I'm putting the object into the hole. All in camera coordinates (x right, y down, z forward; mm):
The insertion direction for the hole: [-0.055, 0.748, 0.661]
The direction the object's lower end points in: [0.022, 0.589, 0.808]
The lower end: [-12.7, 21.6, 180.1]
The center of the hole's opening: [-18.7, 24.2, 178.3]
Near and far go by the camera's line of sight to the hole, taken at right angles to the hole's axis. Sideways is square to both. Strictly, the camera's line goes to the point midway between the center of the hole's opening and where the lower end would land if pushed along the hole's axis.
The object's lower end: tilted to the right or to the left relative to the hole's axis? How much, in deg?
right, 5°
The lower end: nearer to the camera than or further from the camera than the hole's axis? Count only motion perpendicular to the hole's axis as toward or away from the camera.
further
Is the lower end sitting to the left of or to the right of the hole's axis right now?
right
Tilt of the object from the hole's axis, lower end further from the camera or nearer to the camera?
further
